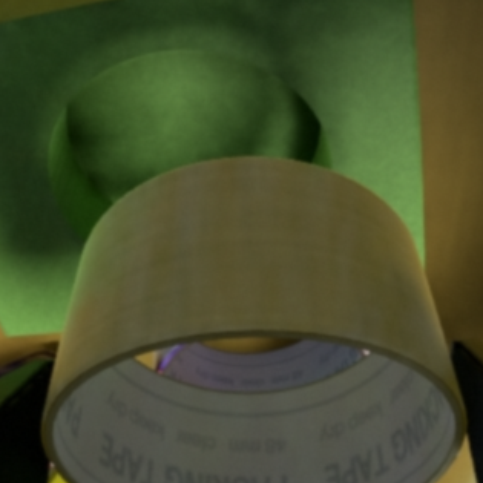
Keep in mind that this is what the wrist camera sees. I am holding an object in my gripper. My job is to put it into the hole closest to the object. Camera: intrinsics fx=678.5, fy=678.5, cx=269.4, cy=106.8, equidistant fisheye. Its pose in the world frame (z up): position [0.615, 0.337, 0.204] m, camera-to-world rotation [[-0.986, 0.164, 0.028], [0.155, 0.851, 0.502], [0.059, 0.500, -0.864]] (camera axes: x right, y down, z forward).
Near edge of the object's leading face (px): [257, 155]
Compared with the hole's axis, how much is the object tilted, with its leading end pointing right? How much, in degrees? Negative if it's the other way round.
1
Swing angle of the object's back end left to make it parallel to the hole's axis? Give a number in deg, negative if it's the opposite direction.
-1
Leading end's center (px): [250, 297]
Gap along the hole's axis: 45 mm
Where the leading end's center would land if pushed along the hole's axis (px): [244, 182]
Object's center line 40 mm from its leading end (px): [254, 442]
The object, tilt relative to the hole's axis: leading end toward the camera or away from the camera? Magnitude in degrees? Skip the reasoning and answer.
0°
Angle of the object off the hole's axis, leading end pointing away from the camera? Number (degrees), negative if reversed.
0
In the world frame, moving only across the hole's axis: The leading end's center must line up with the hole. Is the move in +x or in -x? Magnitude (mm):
+x, 15 mm
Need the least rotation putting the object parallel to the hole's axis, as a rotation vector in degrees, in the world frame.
[0, -1, 0]
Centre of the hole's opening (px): [189, 180]
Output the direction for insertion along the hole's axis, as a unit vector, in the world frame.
[0.00, 0.00, -1.00]
